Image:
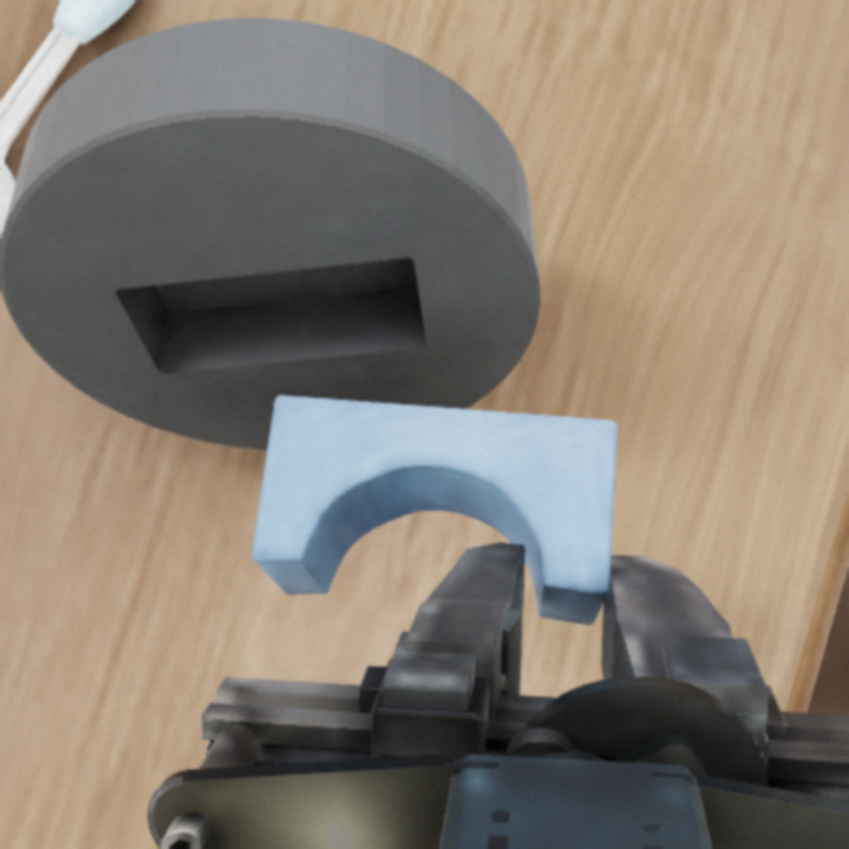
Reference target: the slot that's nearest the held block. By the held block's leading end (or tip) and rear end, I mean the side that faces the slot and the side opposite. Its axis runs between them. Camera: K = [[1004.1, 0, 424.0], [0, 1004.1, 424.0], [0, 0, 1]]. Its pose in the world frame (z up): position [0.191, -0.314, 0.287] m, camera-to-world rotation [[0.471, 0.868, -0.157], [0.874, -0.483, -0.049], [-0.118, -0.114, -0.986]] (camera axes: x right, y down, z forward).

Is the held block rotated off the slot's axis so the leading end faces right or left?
Right
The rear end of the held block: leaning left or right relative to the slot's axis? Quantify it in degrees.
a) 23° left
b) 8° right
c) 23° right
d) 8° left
d
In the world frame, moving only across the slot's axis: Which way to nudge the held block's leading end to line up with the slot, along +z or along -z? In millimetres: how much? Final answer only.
-z, 6.1 mm
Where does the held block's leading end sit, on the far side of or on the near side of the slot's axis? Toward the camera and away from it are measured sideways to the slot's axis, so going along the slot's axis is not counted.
Near side
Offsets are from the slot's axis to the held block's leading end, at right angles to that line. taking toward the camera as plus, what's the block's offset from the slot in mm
+14.3 mm
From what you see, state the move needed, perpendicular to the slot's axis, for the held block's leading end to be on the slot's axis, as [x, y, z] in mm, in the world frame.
[-12.2, -35.2, -6.1]
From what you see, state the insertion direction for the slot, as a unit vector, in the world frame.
[-0.83, 0.36, -0.42]
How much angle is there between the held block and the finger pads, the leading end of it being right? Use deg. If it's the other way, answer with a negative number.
3
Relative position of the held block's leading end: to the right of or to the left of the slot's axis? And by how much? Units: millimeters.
Right, 35.0 mm
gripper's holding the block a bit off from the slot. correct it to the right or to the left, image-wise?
to the left
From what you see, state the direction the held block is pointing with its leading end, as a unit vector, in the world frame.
[-0.80, 0.54, -0.26]
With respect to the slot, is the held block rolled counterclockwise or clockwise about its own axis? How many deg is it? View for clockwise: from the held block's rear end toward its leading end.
Clockwise, 2°
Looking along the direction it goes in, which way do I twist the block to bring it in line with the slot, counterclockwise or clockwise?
Twist it 2° counterclockwise.
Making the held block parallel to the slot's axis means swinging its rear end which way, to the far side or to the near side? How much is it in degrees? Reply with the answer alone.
Near side, 12°
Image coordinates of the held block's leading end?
[446, 434]
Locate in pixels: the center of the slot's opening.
[277, 320]
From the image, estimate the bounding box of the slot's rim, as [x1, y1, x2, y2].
[108, 257, 431, 374]
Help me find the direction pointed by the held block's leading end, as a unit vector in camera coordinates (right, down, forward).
[0.13, -0.93, 0.36]
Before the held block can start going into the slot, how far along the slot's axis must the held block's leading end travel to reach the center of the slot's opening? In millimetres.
37.9 mm
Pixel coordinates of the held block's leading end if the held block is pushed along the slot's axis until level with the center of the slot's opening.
[440, 281]
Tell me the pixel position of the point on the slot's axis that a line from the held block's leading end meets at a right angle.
[267, 469]
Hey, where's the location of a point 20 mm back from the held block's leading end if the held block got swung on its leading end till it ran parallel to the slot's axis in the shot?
[450, 529]
